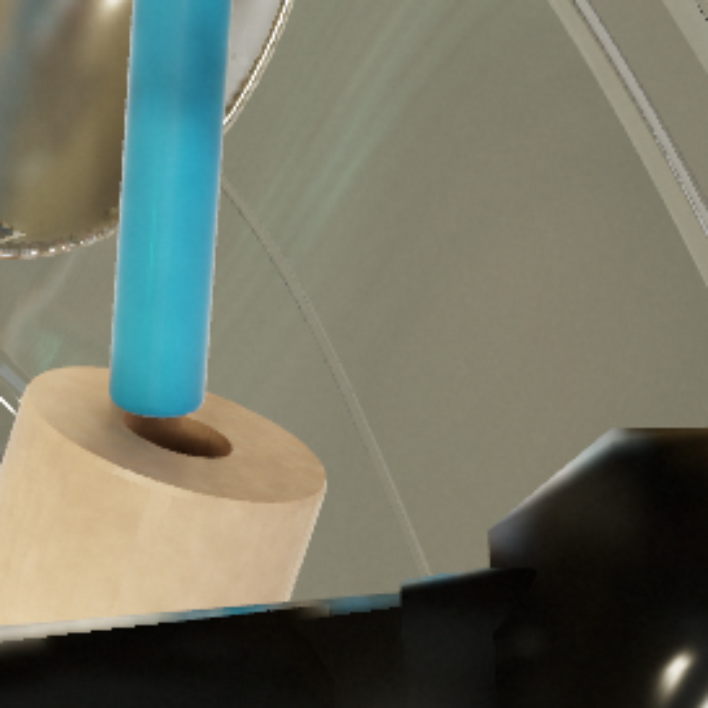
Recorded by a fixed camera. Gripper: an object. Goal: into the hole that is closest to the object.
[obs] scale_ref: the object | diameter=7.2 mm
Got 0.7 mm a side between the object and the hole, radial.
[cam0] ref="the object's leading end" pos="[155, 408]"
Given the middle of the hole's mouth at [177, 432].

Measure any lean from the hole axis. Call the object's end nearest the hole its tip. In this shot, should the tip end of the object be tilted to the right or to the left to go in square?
It should be tilted to the left.

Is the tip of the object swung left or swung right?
It's swung right.

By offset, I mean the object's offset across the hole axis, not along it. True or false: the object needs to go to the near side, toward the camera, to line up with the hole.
True

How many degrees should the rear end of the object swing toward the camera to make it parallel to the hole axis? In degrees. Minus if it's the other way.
1
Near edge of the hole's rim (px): [171, 450]
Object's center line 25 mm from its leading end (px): [177, 80]
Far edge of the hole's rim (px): [182, 415]
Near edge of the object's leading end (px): [150, 422]
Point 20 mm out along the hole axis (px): [257, 184]

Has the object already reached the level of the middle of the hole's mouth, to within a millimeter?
Yes
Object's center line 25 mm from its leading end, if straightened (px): [255, 97]
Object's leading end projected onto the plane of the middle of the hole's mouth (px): [152, 418]
